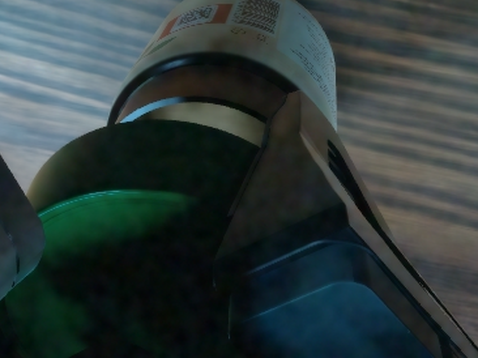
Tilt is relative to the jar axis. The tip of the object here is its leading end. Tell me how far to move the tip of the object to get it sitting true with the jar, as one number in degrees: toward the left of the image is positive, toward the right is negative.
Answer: -5°
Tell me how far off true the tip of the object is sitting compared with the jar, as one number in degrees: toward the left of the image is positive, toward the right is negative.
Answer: 5°
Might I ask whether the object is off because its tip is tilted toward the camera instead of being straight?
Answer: Yes
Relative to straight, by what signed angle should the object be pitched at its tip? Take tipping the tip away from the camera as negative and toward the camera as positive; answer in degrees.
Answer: -4°
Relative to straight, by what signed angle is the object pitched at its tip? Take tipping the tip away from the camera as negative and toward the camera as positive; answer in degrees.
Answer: +4°
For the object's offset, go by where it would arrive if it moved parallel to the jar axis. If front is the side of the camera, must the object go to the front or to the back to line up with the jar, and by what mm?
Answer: To the back, 6.4 mm.
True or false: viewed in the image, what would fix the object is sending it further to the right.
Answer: True
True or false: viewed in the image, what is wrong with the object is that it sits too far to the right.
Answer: False
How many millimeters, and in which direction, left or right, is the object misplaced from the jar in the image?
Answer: 3.4 mm, left
